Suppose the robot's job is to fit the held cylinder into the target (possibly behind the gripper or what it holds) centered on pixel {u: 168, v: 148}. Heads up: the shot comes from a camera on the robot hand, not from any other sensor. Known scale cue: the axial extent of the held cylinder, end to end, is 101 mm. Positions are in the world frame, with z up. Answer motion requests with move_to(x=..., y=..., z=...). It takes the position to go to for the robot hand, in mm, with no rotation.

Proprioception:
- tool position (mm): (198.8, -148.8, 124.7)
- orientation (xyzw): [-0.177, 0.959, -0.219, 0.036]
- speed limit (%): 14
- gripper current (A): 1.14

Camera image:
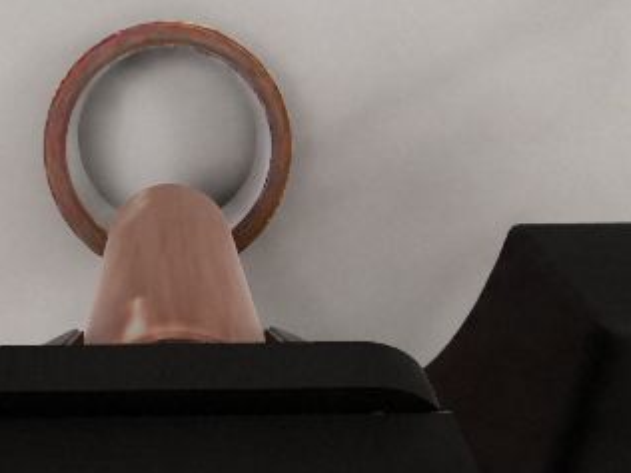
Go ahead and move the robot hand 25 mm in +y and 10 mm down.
move_to(x=198.8, y=-123.8, z=114.7)
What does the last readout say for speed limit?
14%
